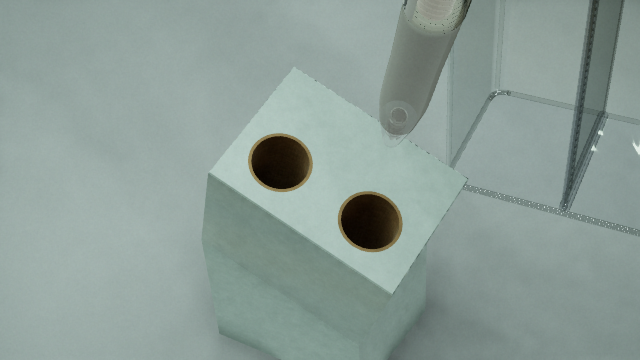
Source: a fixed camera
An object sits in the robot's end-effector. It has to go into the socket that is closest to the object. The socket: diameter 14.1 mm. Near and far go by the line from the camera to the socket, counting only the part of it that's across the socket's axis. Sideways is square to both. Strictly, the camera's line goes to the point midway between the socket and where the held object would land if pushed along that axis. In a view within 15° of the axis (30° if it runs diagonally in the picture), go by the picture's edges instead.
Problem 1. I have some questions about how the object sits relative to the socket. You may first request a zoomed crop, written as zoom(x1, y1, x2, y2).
zoom(230, 10, 500, 280)
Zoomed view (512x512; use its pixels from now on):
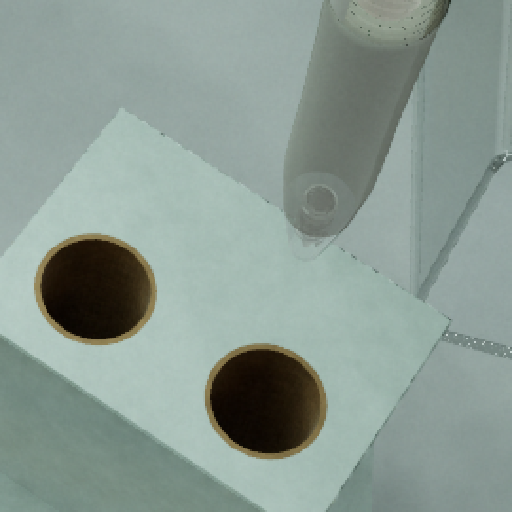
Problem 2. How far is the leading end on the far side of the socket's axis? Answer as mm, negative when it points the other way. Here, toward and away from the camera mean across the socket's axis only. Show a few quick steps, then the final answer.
Leading end at (304, 248), socket at (266, 400)
Gap along the axis ≈ 29.0 mm
Pushed straight in, it lands at (258, 349)
Its miss has a component of 42.9 px farther from the camera
Scale that way ≈ 7.15 px/mm
Offset = 42.9 / 7.15 = 6.0 mm
Answer: 6.0
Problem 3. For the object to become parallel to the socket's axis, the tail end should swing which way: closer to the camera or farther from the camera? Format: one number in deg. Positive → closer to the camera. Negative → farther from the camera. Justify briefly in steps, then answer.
If it were straight, the object would be seen about 29° from end-on
It's seen about 24° from end-on
Its tail end leans 29 - 24 = 5° closer to the camera, so its leading end points farther from the camera
Answer: -5
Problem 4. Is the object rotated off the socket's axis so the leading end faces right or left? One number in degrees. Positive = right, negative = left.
3
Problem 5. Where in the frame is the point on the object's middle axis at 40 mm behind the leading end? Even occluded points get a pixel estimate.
(358, 83)
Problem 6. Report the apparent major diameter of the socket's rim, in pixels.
113 px
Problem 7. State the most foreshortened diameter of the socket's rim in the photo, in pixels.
102 px
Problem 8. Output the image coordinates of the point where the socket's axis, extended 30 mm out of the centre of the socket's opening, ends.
(316, 300)
